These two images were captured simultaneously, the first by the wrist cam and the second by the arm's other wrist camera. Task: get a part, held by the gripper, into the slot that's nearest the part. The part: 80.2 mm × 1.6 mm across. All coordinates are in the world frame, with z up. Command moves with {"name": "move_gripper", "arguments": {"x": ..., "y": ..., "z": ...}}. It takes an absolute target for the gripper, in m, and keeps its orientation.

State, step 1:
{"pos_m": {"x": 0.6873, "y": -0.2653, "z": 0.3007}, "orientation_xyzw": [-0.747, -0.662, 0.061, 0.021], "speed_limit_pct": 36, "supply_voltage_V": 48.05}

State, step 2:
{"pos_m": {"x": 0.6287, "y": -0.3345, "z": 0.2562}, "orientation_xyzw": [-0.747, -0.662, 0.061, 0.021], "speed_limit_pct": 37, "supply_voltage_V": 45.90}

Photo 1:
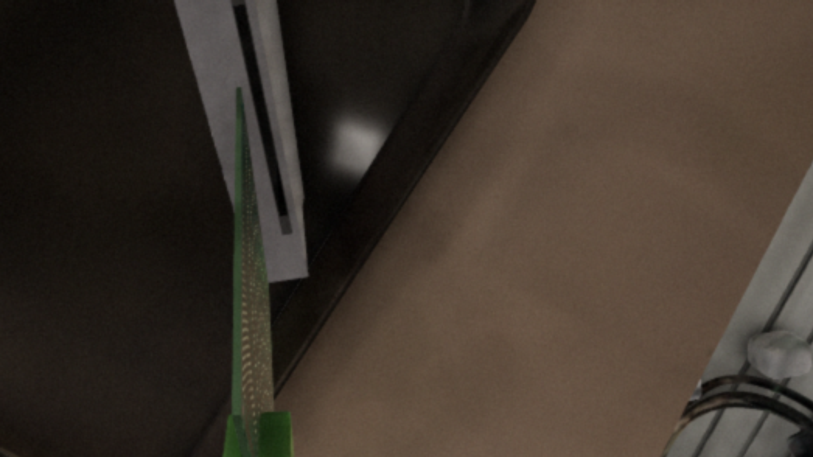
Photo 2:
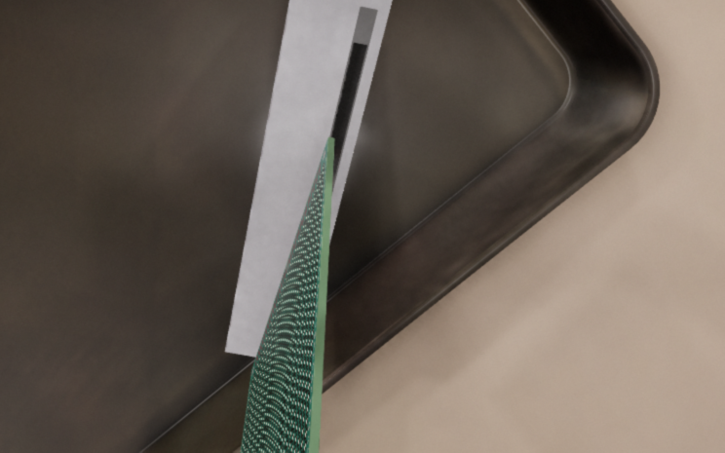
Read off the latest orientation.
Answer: [-0.747, -0.662, 0.061, 0.021]
